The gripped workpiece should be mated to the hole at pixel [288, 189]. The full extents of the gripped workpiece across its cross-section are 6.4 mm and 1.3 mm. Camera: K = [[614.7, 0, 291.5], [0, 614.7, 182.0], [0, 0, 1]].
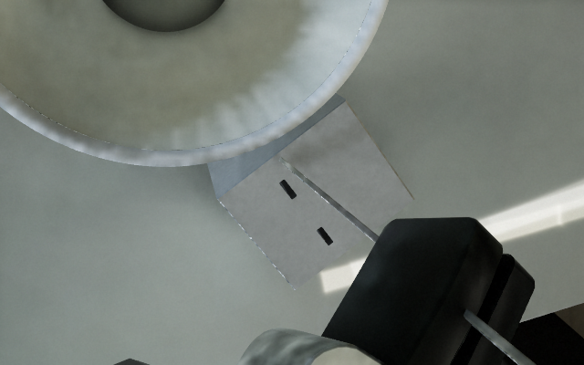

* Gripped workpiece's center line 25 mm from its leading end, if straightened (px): [302, 187]
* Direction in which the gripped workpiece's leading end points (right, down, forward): [-0.27, -0.24, 0.93]
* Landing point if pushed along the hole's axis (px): [284, 162]
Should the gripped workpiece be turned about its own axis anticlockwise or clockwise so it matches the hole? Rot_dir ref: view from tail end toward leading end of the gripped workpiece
Clockwise
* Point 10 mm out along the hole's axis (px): [294, 199]
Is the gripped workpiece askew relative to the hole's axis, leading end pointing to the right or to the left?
Left
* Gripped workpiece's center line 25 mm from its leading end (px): [308, 182]
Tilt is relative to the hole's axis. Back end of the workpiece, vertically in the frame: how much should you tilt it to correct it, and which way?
3°, down
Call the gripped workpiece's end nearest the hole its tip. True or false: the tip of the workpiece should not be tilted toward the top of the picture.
False
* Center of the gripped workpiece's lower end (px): [285, 163]
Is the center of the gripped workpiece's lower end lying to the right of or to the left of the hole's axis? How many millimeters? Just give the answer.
Left, 1.2 mm
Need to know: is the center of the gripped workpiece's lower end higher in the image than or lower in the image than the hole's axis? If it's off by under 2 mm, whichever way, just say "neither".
Higher
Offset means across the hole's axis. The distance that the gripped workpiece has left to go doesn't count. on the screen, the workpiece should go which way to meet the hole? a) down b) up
a
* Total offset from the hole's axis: 9.2 mm
